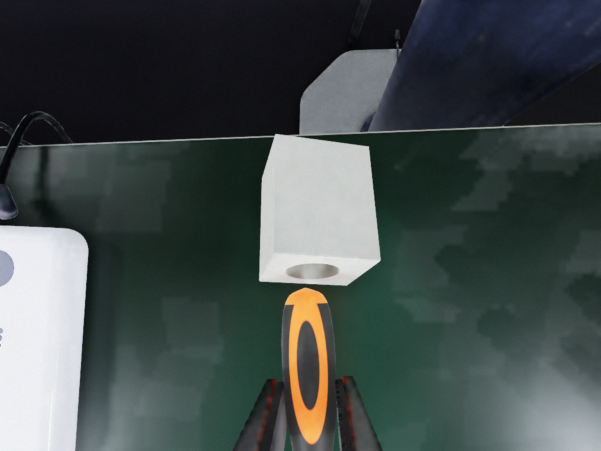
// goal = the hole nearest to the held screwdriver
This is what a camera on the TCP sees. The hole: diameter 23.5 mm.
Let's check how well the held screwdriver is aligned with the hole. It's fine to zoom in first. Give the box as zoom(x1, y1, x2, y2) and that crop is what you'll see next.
zoom(170, 191, 430, 451)
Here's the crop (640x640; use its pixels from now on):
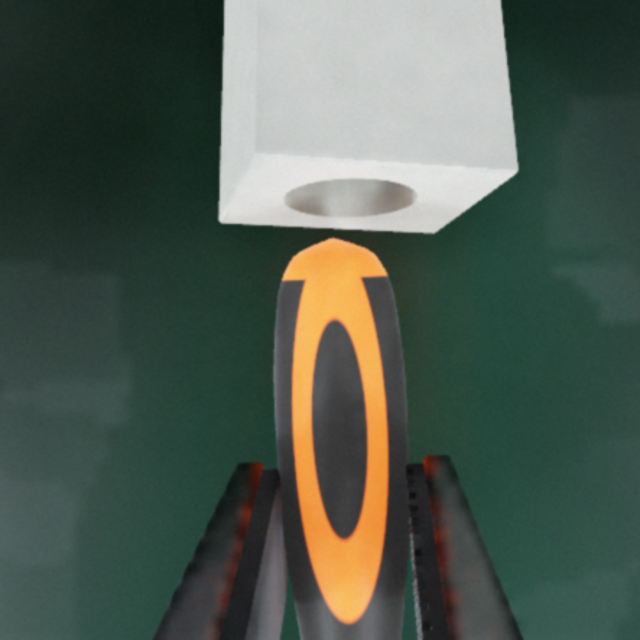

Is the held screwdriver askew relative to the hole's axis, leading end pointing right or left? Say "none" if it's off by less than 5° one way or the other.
none

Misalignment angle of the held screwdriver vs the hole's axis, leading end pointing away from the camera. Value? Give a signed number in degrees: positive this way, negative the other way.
-12.1

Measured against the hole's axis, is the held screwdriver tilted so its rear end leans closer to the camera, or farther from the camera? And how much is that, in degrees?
farther, 12.1°
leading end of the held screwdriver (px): (332, 237)
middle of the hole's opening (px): (350, 199)
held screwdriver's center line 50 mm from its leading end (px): (346, 544)
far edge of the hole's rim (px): (350, 217)
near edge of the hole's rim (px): (350, 178)
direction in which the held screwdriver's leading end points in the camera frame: [-0.04, -0.98, 0.20]
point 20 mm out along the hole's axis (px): (354, 314)

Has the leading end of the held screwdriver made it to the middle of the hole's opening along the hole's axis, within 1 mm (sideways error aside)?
no
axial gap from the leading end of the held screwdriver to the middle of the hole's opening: 6.1 mm
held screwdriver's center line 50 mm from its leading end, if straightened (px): (340, 555)
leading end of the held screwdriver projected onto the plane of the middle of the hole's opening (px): (332, 204)
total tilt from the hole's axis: 12.2°
